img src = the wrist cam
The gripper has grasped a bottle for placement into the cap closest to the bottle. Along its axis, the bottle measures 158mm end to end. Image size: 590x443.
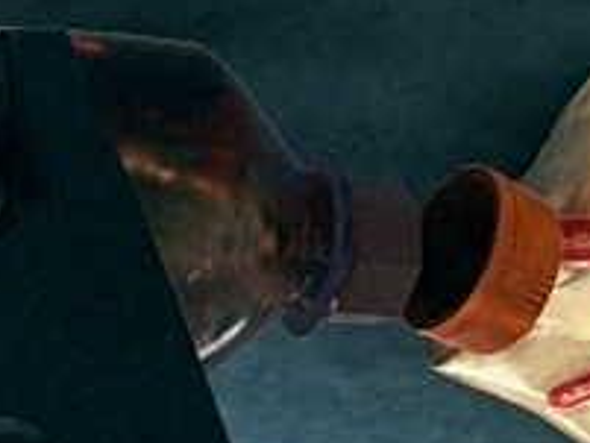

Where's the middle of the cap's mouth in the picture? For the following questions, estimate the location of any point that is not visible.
(445, 246)
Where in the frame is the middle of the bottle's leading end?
(388, 253)
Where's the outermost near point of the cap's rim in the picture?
(483, 262)
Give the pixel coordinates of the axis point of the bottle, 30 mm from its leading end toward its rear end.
(229, 235)
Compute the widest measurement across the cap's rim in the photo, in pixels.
155 px
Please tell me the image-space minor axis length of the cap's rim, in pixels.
74 px
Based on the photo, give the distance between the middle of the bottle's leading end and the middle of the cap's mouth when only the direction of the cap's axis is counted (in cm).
0.84 cm
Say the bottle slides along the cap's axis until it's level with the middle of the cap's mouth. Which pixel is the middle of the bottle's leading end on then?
(424, 270)
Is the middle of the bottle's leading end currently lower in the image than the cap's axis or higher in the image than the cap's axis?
Lower
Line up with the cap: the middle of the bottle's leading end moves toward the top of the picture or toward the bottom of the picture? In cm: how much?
Up, 0.53 cm
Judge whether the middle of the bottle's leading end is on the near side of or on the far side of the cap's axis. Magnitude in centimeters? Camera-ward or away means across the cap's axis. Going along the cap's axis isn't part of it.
Far side, 0.37 cm
